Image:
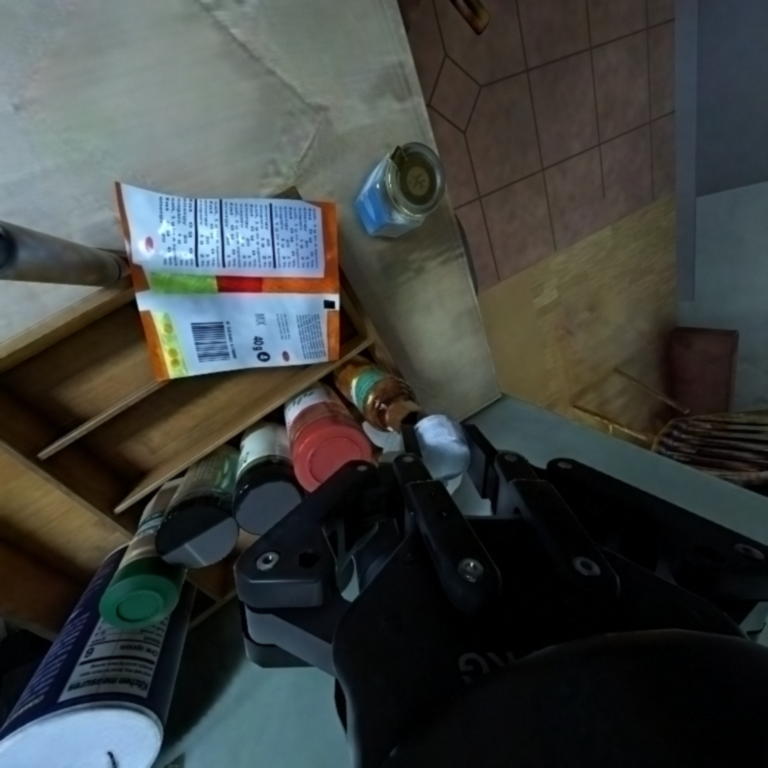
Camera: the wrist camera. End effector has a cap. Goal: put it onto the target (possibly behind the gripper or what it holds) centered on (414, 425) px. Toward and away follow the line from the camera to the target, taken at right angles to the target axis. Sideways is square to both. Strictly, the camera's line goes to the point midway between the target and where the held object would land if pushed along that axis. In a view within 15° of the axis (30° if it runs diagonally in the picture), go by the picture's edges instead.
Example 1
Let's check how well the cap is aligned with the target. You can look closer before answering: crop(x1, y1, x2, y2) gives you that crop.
crop(380, 380, 490, 490)
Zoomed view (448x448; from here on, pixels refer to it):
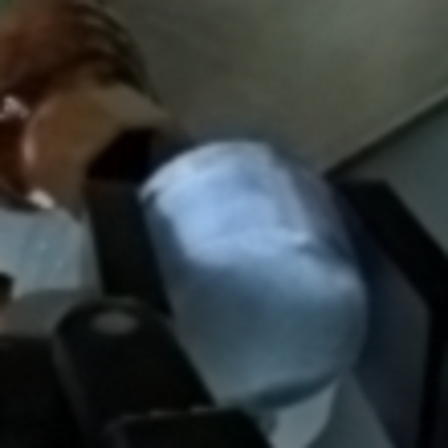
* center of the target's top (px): (141, 186)
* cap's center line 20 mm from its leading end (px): (259, 328)
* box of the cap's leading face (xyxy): [122, 140, 338, 324]
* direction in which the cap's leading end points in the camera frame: [-0.02, -0.40, 0.92]
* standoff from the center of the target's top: 30.0 mm
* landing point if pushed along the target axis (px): (132, 157)
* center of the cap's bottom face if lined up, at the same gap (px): (239, 268)
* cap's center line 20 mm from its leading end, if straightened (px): (315, 303)

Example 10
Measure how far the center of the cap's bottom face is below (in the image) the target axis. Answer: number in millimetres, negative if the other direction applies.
-2.6

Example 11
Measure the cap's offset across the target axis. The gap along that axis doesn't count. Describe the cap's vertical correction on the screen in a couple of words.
Move it down

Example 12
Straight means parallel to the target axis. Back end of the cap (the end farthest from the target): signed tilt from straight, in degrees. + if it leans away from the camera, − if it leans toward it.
-9.4°

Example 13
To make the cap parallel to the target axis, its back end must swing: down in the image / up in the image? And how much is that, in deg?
up, 19.4 deg

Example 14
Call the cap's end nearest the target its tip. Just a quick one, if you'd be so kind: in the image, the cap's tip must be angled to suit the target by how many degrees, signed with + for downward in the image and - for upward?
+19.4°

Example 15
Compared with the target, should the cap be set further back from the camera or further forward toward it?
Further back

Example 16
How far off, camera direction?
4.8 mm too close to the camera.
